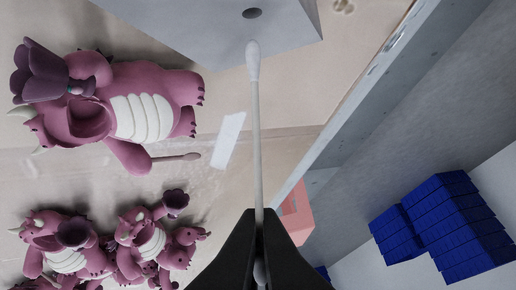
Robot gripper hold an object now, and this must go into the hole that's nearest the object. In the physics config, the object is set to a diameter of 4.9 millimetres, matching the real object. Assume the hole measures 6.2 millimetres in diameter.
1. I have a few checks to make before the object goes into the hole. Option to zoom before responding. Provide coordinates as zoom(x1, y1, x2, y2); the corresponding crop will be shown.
zoom(170, 0, 320, 150)
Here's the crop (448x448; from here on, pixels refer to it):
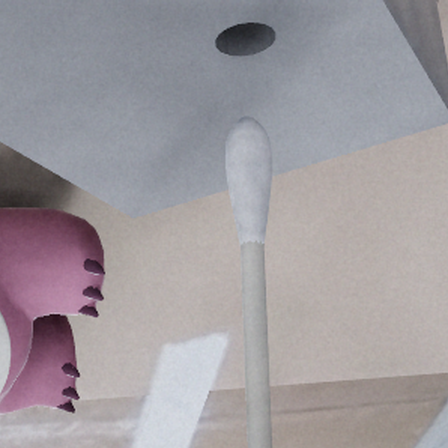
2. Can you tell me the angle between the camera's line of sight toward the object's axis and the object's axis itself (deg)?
63 degrees
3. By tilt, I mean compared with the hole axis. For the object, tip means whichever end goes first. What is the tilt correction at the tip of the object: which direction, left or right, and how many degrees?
Left, 5°
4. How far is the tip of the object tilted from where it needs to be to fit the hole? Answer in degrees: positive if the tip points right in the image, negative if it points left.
+5°
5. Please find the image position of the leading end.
[247, 118]
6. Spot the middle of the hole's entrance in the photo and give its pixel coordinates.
[245, 39]
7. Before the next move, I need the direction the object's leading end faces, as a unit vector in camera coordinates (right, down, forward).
[-0.04, -0.98, 0.18]
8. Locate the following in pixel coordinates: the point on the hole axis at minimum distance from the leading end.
[253, 95]
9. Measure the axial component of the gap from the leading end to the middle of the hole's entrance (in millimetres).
6.0 mm
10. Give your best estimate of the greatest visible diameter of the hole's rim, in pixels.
61 px
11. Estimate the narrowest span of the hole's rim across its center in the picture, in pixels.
32 px
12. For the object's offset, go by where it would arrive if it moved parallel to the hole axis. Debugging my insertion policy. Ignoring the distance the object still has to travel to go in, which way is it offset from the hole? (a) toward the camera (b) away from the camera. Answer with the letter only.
b
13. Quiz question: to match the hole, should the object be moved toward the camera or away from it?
Toward it
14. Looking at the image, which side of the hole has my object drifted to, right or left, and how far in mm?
Left, 1.0 mm
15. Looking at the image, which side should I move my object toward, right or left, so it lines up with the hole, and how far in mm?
Right, 1.0 mm
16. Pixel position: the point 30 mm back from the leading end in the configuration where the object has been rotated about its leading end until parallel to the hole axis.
[287, 397]
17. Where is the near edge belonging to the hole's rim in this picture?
[243, 23]
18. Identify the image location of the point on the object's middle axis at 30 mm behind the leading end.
[258, 399]
